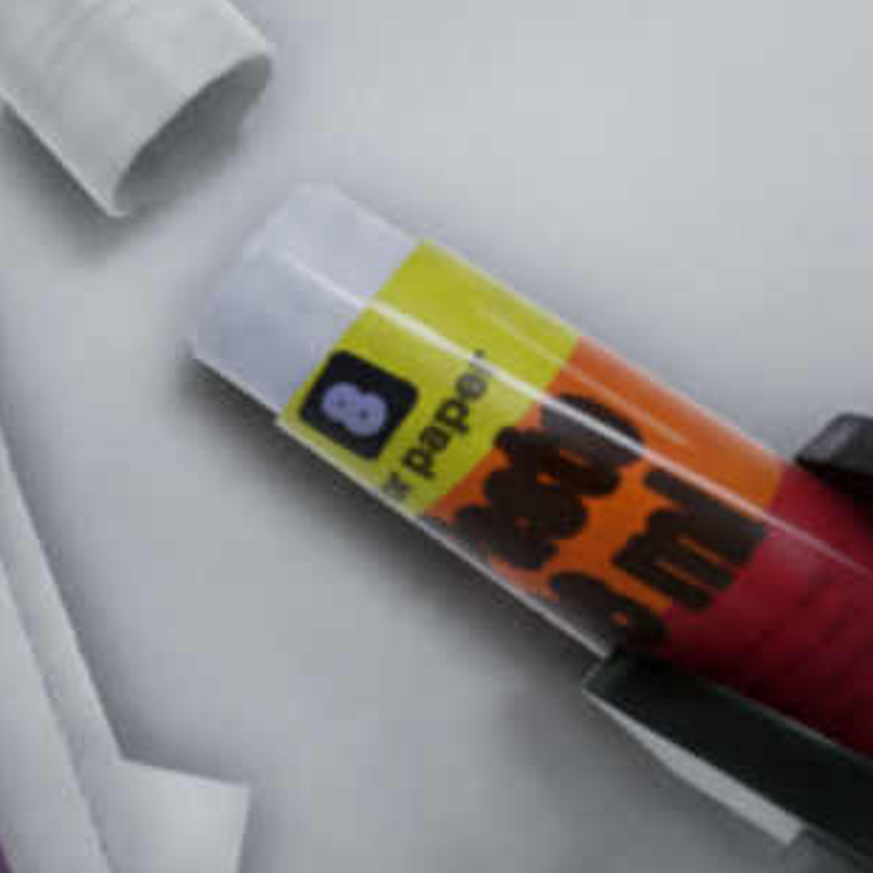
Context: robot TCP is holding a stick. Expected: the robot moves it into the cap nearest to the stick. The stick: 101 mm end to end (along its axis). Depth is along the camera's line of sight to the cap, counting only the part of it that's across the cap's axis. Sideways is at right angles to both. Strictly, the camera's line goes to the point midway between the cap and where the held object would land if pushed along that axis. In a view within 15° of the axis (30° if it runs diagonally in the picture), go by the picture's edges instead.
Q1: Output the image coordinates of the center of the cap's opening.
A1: (190, 138)
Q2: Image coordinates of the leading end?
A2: (245, 264)
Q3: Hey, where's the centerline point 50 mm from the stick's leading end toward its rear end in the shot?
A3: (590, 494)
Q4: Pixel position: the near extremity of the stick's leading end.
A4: (235, 256)
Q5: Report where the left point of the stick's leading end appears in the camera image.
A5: (188, 339)
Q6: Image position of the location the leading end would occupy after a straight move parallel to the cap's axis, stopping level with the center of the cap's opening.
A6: (158, 169)
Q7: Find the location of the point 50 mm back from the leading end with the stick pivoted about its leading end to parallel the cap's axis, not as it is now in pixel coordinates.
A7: (513, 559)
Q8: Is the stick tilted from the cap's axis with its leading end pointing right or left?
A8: Left
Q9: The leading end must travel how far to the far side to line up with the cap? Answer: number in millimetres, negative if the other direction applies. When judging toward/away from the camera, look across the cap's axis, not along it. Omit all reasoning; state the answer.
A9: -0.2
